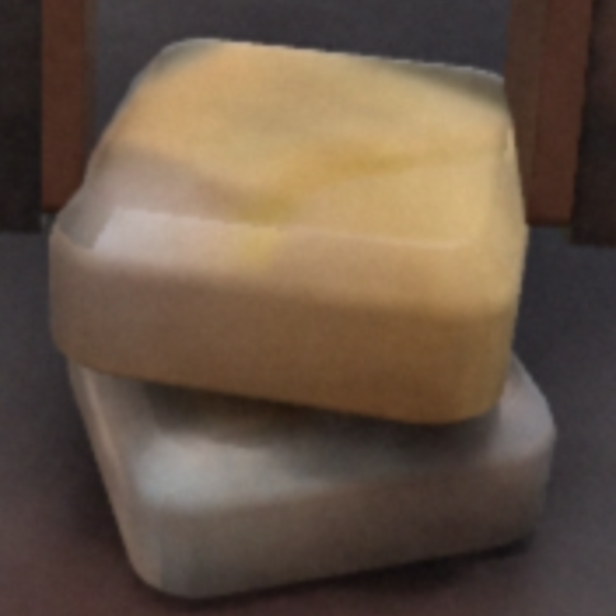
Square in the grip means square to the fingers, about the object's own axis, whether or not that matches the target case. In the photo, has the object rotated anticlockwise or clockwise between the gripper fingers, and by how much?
It has rotated 12° clockwise between the fingers.

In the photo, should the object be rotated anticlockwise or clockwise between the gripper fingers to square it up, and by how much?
It should be rotated 12° anticlockwise between the fingers.

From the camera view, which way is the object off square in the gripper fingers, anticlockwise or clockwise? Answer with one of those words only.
clockwise

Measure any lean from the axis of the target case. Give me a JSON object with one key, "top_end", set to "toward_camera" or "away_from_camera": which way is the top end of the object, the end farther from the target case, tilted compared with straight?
{"top_end": "away_from_camera"}

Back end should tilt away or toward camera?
toward

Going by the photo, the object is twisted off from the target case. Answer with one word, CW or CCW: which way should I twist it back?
CCW
